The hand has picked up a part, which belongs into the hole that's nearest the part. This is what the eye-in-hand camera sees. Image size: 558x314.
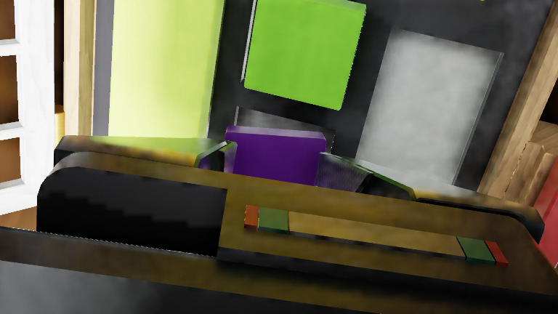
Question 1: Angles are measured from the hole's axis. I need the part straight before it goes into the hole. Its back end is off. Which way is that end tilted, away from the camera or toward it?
Toward the camera.

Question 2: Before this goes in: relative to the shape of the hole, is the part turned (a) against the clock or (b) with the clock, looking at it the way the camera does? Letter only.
a

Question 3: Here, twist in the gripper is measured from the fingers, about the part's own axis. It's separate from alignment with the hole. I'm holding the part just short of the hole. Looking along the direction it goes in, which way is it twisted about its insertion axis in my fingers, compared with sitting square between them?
Counterclockwise

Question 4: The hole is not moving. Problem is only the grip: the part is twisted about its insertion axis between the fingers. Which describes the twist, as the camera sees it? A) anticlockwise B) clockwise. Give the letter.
A

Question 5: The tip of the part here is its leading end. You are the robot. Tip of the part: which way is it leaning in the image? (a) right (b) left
b

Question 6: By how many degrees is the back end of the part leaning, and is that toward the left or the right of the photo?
6°, toward the right.
